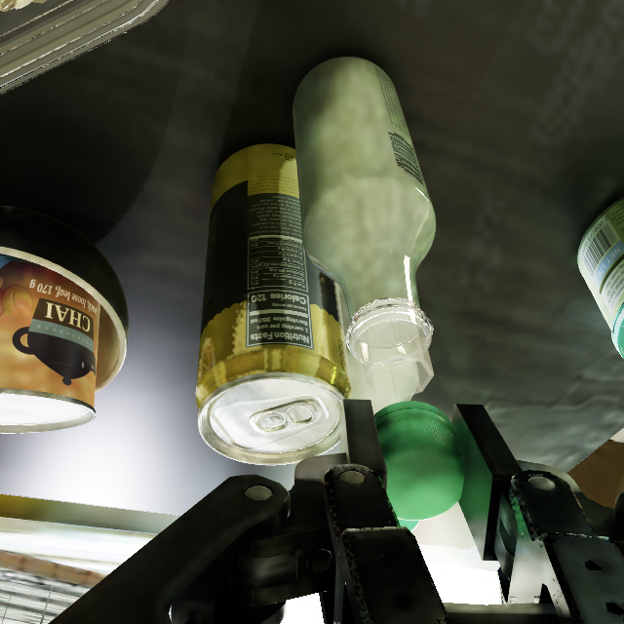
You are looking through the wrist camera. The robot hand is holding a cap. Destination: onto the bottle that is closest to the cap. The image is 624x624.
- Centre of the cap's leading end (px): [407, 439]
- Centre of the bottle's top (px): [397, 378]
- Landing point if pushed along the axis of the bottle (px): [397, 383]
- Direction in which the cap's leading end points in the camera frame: [0.01, -0.44, 0.90]
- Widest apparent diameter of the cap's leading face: 93 px
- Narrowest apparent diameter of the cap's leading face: 74 px
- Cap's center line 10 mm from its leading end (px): [412, 463]
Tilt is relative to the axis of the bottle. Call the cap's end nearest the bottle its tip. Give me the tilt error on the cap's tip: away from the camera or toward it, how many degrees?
Away from the camera, 20°
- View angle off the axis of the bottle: 53°
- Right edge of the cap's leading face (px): [454, 431]
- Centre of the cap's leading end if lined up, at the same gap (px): [408, 434]
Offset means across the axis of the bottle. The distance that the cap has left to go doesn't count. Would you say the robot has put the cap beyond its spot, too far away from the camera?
Yes
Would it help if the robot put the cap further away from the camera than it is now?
No
